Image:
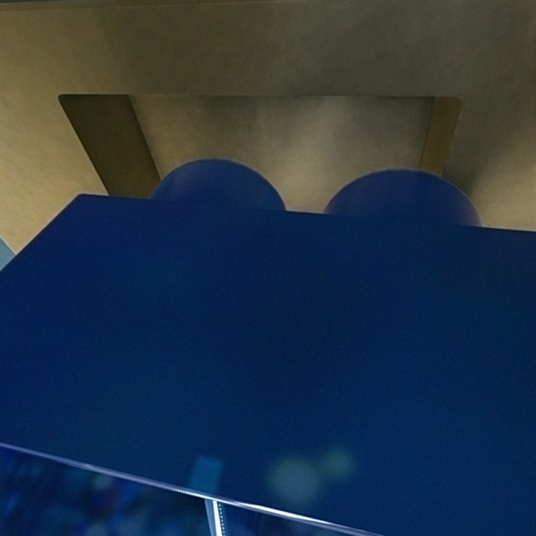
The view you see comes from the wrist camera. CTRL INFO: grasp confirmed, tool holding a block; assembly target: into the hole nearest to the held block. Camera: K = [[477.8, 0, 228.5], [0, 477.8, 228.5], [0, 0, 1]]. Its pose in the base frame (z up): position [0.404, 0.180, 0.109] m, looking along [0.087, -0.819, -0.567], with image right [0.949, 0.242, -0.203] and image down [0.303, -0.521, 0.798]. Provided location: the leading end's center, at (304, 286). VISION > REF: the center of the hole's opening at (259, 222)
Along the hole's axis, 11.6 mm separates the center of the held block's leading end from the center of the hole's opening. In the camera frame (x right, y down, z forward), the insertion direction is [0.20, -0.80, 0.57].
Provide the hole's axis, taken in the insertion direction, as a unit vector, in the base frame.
[0.00, 0.00, -1.00]
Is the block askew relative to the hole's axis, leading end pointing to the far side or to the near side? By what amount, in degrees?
Far side, 18.8°
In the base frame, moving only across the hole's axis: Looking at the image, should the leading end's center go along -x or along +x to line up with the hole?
-x
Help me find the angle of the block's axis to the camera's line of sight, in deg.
41.5°
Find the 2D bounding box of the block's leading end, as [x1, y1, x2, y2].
[153, 150, 491, 400]
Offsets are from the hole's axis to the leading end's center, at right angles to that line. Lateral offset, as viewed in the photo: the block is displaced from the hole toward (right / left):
Right
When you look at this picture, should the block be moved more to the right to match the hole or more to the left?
left
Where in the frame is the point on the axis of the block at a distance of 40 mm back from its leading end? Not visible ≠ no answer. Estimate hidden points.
(264, 473)
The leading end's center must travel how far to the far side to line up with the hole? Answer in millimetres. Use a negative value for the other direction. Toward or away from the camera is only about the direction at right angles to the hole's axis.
-4
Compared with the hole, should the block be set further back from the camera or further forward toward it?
Further forward
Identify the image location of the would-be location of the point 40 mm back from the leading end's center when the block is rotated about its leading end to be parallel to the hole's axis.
(275, 506)
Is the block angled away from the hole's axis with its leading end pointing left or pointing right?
Right
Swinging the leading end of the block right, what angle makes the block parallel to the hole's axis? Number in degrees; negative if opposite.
-4.1
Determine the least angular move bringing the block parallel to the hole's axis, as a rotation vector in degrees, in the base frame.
[17, 9, 0]
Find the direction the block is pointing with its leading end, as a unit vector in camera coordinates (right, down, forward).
[0.26, -0.56, 0.79]
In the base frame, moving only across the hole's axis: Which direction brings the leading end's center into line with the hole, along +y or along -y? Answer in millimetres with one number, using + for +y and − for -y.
1
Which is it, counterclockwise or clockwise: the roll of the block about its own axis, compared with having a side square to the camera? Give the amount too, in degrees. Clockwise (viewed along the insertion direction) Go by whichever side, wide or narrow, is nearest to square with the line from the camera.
Counterclockwise, 7.7°
